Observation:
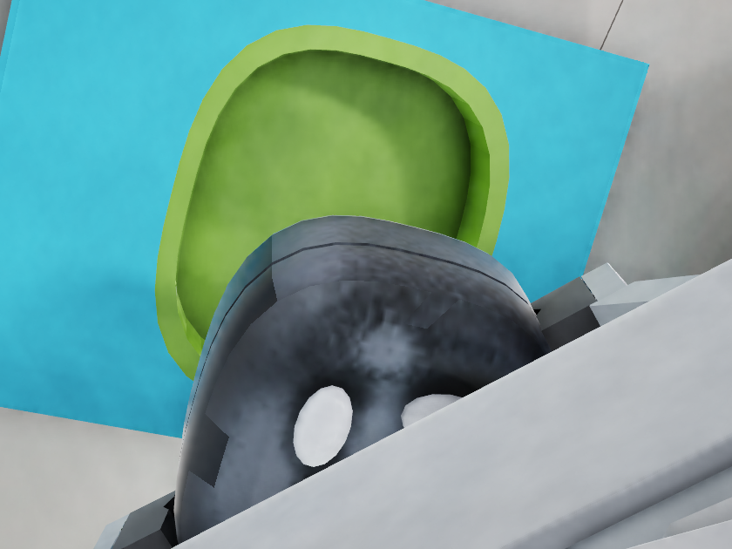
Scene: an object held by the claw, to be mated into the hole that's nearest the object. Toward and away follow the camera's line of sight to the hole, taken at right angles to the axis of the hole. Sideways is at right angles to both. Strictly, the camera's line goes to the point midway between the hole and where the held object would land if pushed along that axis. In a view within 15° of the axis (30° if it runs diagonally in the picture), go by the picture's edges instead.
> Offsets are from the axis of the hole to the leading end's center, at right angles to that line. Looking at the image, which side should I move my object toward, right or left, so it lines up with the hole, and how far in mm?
Right, 11 mm
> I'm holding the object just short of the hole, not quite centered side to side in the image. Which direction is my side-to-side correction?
Rightward.
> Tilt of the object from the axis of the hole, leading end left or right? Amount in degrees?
right, 9 deg
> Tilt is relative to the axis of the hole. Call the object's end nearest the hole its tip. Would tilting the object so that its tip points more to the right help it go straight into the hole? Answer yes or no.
no
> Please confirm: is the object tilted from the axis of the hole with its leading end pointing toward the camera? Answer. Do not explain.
yes
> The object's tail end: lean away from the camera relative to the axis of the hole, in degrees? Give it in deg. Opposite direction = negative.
+5
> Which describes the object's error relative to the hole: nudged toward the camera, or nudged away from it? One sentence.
It's nudged away from the camera.
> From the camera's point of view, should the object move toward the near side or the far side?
Toward the near side.
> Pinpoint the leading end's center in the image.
(354, 393)
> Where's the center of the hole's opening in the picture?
(335, 232)
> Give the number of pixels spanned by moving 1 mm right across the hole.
5.2
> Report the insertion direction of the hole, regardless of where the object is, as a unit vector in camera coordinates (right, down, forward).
[-0.18, -0.22, 0.96]
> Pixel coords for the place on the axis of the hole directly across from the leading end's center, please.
(362, 274)
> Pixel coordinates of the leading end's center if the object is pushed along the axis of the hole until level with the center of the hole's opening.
(329, 337)
